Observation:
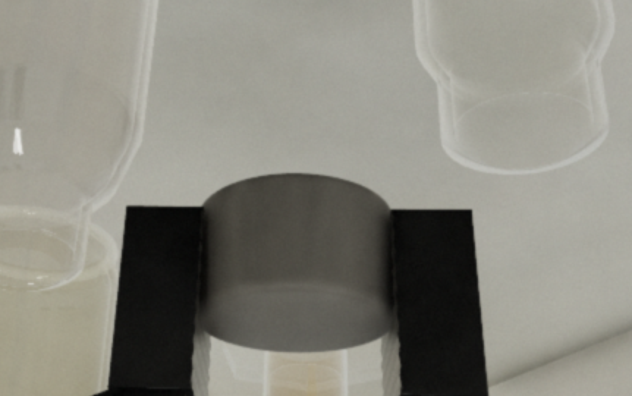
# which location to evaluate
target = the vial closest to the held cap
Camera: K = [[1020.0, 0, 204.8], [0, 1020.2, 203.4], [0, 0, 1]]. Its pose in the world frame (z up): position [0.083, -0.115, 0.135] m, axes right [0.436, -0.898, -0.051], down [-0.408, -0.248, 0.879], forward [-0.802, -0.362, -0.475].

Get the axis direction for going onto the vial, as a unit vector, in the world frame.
[0.00, 0.00, -1.00]

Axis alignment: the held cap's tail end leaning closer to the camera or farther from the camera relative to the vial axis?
Farther

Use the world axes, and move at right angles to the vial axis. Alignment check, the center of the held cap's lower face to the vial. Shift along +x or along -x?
+x

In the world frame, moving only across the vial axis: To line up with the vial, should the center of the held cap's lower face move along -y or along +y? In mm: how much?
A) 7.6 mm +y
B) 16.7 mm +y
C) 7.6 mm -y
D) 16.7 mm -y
D

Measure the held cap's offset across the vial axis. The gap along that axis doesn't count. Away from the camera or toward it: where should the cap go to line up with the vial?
Toward it

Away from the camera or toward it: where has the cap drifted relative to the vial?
Away from it

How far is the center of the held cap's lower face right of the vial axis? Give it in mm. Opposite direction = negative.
-23.6

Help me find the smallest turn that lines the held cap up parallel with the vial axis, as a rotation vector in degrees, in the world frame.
[-1, 2, 0]

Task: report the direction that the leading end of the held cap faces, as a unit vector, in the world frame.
[0.04, 0.02, -1.00]

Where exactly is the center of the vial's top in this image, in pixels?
[525, 146]

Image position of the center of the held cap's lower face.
[294, 214]

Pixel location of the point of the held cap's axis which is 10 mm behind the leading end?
[293, 304]

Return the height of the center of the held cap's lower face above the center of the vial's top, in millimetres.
4.7 mm

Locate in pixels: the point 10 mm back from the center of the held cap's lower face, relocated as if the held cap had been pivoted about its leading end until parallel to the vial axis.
[293, 302]

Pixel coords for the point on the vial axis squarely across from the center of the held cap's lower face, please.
[530, 187]

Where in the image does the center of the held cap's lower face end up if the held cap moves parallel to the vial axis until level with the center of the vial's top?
[295, 176]
